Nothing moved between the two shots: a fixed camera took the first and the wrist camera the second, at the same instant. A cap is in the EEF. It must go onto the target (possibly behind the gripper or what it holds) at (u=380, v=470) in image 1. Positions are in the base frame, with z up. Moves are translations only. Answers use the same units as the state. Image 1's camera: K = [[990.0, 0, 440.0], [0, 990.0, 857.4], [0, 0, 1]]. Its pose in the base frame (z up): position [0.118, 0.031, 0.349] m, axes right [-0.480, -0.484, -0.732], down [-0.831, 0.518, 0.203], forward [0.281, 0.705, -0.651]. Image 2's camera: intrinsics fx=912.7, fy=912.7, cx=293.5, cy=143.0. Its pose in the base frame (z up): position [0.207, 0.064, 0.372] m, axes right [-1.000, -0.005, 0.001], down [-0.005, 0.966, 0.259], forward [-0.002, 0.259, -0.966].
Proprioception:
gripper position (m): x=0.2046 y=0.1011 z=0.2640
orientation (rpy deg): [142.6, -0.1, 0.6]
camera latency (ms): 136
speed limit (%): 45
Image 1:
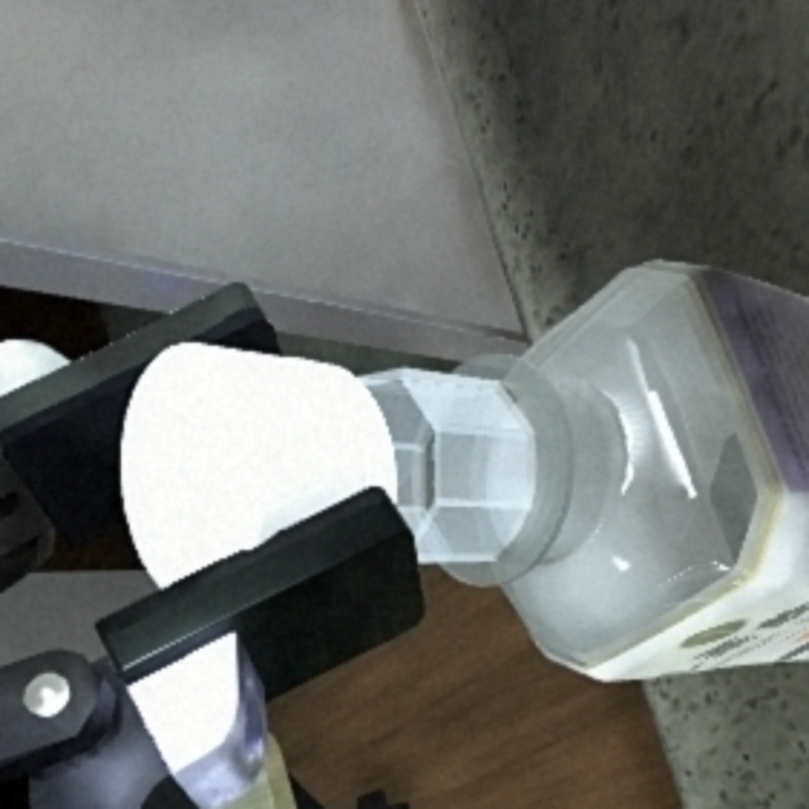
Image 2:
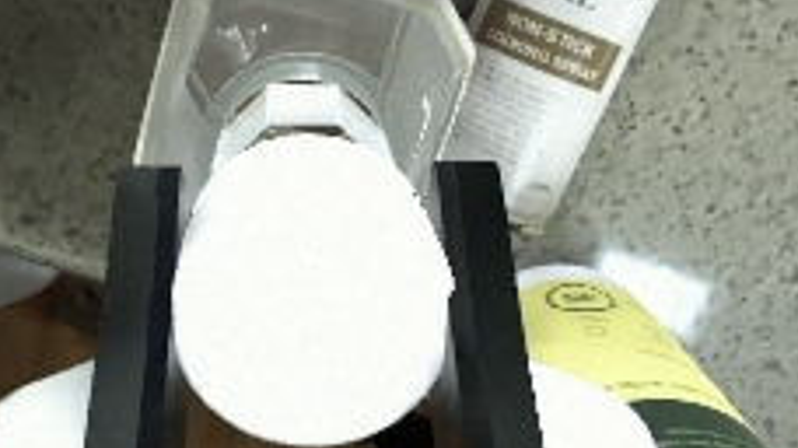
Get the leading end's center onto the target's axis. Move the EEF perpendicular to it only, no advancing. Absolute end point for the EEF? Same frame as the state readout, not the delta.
x=0.2050 y=0.0971 z=0.2640
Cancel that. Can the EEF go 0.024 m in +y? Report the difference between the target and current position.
x=0.0000 y=0.0240 z=0.0000
